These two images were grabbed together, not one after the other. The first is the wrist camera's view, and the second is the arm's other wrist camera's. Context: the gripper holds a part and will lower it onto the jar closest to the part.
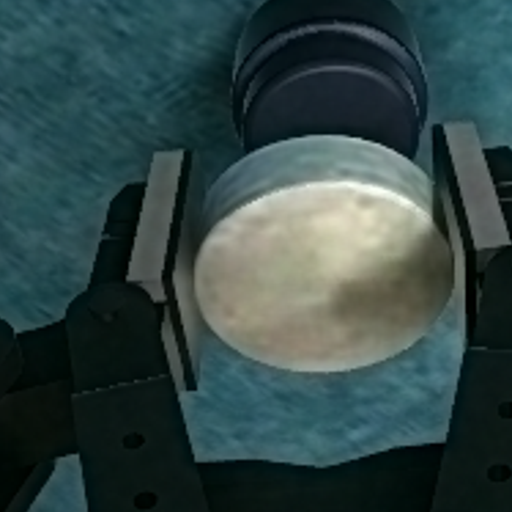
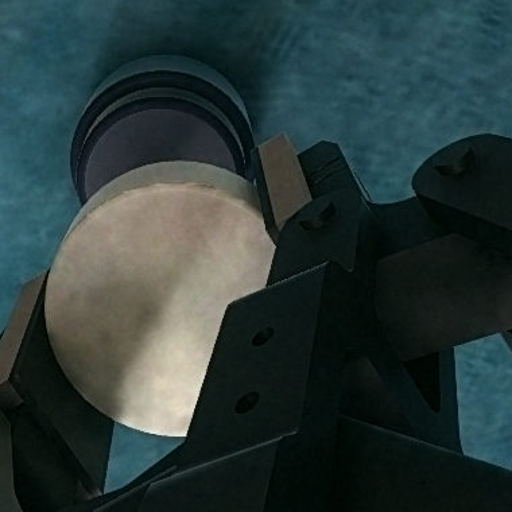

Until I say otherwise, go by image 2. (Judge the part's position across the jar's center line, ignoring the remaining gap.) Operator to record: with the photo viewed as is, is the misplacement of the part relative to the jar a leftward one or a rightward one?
Rightward
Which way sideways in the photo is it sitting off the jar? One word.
right
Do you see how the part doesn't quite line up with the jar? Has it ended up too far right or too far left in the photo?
It's ended up too far right.
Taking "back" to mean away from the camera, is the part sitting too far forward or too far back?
too far back
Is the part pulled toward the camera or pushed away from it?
pushed
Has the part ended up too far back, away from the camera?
Yes
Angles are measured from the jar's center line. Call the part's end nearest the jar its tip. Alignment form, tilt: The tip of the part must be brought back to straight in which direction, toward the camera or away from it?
The tip must be brought back 2° toward the camera.
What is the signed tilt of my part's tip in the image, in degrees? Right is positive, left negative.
2°
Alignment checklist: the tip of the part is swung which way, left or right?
right
